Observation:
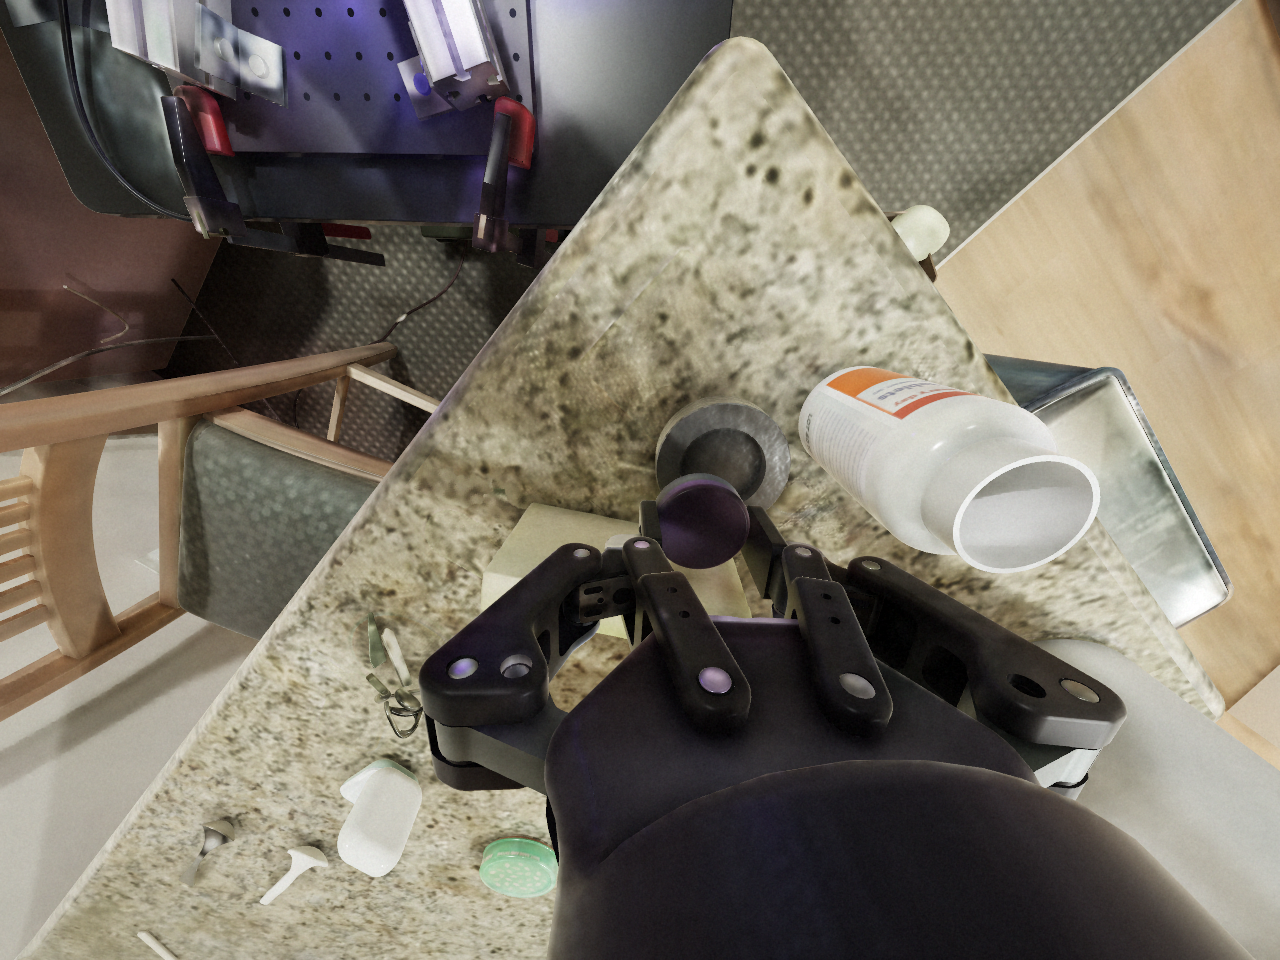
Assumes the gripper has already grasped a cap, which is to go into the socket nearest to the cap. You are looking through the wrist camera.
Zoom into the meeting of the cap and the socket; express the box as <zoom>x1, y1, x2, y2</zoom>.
<zoom>550, 350, 780, 580</zoom>
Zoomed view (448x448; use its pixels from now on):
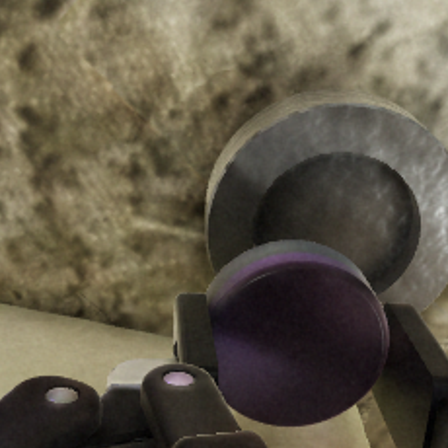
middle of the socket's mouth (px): (335, 233)
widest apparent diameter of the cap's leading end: 177 px
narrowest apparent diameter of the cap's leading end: 155 px
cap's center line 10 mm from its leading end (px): (293, 342)
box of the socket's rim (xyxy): [252, 152, 420, 307]
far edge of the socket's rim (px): (355, 304)
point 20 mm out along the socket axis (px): (349, 266)
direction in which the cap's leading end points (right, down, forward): [-0.03, -0.38, 0.93]
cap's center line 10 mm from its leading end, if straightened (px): (290, 343)
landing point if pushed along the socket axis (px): (277, 274)
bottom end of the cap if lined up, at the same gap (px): (353, 275)

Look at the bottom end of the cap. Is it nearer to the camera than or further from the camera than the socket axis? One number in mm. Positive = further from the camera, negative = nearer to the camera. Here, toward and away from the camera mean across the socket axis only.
6.5

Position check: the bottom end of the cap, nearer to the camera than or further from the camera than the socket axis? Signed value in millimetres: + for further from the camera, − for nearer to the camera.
6.5

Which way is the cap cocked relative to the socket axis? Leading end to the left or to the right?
left

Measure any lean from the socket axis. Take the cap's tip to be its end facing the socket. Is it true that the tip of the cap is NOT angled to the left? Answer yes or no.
no
